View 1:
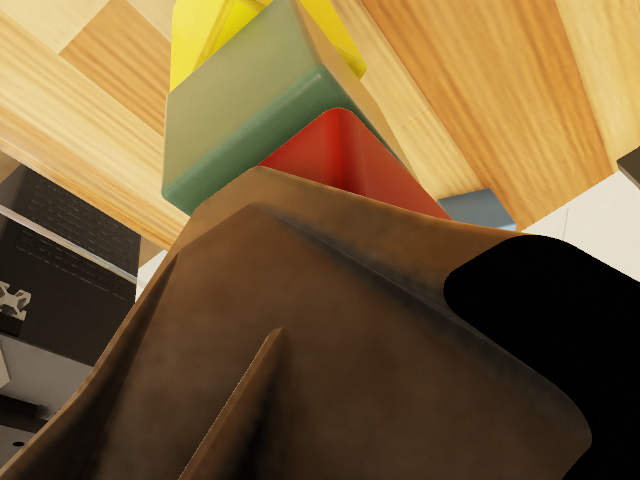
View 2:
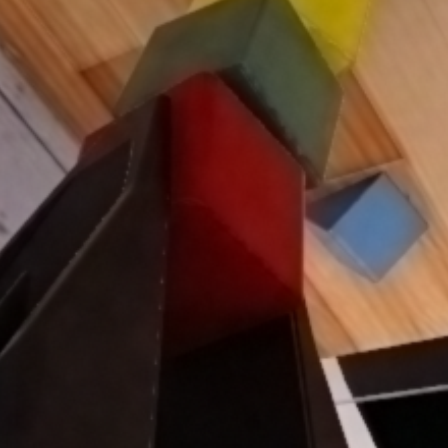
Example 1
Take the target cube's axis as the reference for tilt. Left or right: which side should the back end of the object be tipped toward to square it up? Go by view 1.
Right
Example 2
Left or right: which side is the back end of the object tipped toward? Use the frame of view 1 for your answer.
Left
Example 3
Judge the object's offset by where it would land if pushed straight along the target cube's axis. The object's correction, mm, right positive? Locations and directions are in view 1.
-2 mm
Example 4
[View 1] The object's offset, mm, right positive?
2 mm
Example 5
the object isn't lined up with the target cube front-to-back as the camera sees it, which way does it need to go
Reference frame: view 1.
forward, toward the camera
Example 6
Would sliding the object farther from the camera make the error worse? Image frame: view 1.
Yes
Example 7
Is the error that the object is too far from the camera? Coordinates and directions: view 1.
Yes
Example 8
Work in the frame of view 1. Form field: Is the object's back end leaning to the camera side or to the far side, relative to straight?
The back end leans 3.3° to the camera side.
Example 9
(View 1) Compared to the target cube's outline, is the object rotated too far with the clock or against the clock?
against
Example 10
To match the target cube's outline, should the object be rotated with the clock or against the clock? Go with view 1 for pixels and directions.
with
